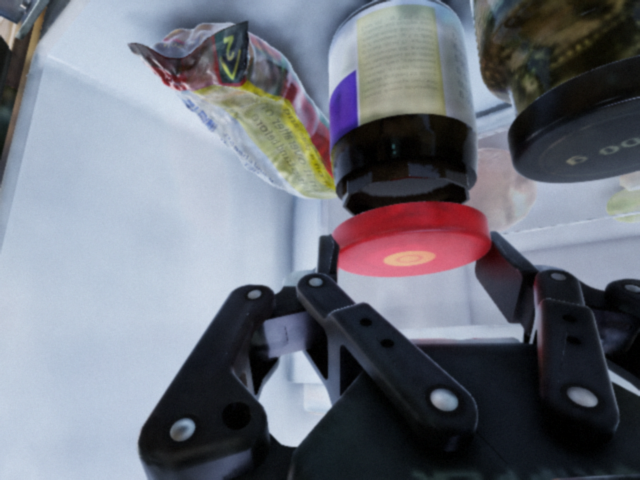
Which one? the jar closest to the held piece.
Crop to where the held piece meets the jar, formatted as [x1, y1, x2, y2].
[310, 60, 550, 300]
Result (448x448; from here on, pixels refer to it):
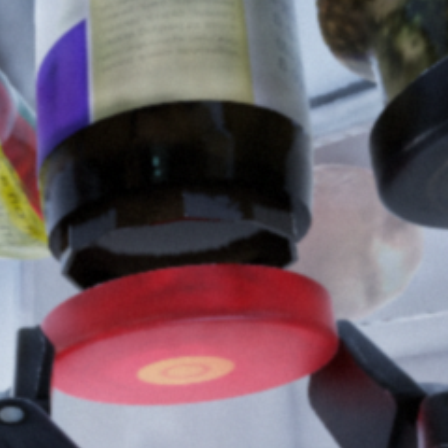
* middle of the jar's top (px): x=177, y=267
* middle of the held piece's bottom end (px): x=179, y=324
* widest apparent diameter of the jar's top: 236 px
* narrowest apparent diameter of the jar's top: 83 px
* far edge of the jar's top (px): x=179, y=302
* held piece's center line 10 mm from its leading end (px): x=184, y=366
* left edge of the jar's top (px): x=62, y=277
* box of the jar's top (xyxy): [63, 218, 297, 303]
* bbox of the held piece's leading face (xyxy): [38, 262, 331, 367]
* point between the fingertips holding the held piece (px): x=173, y=355
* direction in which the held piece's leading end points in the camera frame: [-0.03, -0.94, 0.34]
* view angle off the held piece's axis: 70 degrees
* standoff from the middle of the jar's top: 18.2 mm
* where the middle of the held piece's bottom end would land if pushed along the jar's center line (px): x=174, y=250
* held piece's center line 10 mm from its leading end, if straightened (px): x=182, y=367

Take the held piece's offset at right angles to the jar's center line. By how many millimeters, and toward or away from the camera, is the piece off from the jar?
11.1 mm toward the camera.

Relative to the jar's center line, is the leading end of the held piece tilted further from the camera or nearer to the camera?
further
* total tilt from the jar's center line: 4 degrees
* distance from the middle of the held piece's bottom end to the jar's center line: 11.1 mm
